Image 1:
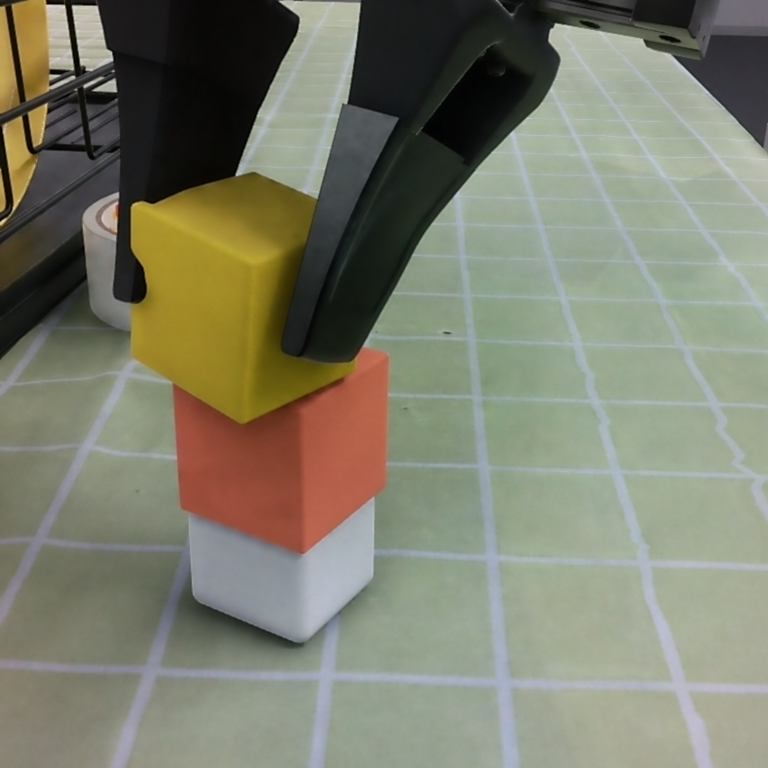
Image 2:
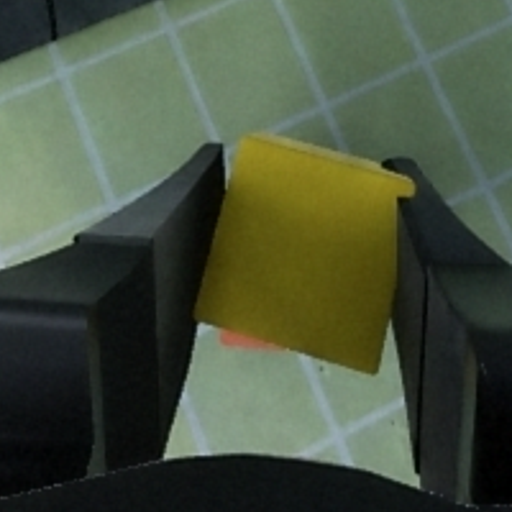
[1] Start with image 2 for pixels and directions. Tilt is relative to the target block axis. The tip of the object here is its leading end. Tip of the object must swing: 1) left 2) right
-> 1
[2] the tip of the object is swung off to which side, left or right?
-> right
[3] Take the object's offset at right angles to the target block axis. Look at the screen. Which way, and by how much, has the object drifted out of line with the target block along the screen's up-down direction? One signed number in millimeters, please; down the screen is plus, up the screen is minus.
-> -12 mm
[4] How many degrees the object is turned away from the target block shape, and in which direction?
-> 9° clockwise
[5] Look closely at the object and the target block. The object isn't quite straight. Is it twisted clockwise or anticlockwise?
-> clockwise
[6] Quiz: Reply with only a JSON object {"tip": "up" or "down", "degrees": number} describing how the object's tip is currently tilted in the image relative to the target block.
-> {"tip": "down", "degrees": 2}
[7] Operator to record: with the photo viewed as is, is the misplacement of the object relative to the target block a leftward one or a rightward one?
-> Rightward
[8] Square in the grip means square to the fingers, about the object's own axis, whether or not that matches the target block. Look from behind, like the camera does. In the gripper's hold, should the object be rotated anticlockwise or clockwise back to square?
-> It should be rotated anticlockwise by 12 degrees.
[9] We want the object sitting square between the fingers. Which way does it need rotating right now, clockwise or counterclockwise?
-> It needs rotating counterclockwise, by 12°.
